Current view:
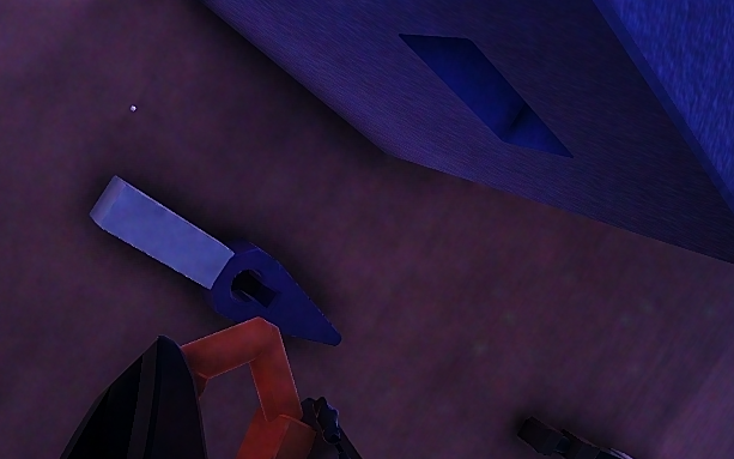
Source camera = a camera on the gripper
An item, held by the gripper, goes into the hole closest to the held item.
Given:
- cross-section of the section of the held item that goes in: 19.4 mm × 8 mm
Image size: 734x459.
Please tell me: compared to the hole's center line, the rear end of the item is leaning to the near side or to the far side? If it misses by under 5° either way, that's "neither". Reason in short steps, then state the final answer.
If it were straight, the item would be seen about 98° from end-on
It's seen about 80° from end-on
Its rear end leans 98 - 80 = 18° to the near side, so its leading end points to the far side
Answer: Near side
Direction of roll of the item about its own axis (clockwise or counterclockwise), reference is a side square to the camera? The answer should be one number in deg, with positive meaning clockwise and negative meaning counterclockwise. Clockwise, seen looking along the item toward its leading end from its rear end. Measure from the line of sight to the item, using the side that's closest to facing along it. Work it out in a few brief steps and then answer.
Across its leading end, its midline runs from (248, 311) to (285, 332)
Square to the camera, that would run from (245, 312) to (289, 331)
So it's rolled about 26° clockwise
Answer: 26
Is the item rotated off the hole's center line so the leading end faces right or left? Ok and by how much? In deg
Left, 8°
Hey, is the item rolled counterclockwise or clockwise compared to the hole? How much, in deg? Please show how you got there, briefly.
Across its leading end, its midline runs from (248, 311) to (285, 332)
Matched to the hole, that would run from (250, 311) to (283, 331)
So it's rolled about 10° counterclockwise
Answer: Counterclockwise, 10°
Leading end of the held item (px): (267, 321)
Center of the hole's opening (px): (488, 98)
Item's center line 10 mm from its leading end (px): (231, 402)
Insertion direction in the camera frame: [0.52, -0.85, -0.07]
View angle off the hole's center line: 72°
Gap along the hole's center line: 34.4 mm
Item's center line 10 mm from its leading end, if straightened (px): (222, 394)
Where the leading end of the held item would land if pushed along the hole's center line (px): (426, 60)
